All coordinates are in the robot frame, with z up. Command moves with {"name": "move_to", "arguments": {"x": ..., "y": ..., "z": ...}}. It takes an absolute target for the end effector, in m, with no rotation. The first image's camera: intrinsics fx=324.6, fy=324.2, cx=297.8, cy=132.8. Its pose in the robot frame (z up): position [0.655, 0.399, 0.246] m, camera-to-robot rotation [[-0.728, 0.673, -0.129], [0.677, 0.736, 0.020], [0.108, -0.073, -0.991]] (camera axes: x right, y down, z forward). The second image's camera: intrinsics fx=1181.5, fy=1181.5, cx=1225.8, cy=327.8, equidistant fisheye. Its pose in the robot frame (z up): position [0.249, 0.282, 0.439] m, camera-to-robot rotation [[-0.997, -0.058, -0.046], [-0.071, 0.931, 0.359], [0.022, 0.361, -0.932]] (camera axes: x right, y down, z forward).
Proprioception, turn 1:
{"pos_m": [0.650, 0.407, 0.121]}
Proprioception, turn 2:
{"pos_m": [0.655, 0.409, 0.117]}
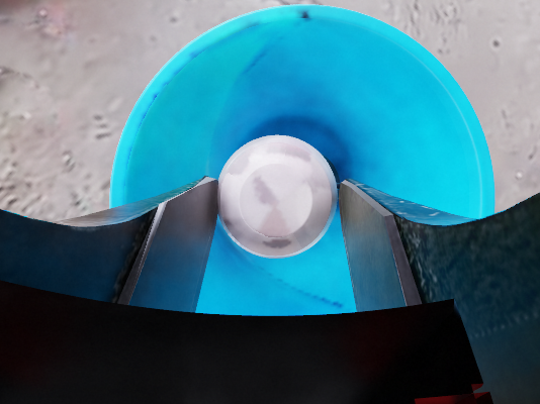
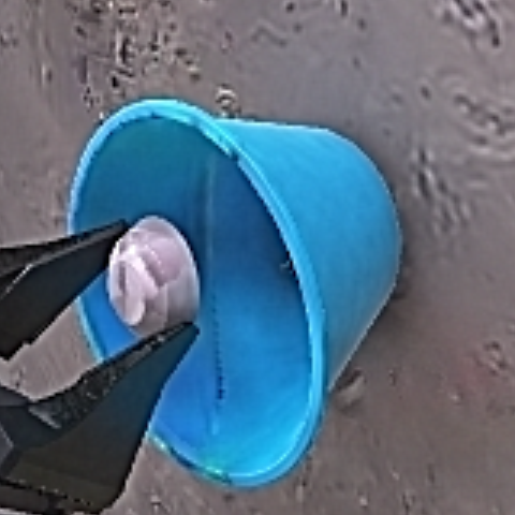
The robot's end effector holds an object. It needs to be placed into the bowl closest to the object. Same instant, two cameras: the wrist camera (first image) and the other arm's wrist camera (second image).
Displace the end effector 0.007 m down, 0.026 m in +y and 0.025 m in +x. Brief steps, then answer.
Now at [0.655, 0.409, 0.117]
Move by [0.025, 0.026, -0.007]
x: 0.655 + 0.025 = 0.680
y: 0.409 + 0.026 = 0.435
z: 0.117 - 0.007 = 0.110
Answer: {"name": "move_to", "arguments": {"x": 0.680, "y": 0.435, "z": 0.110}}

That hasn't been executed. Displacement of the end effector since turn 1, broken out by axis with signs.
[0.005, 0.002, -0.004]

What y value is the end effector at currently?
0.409
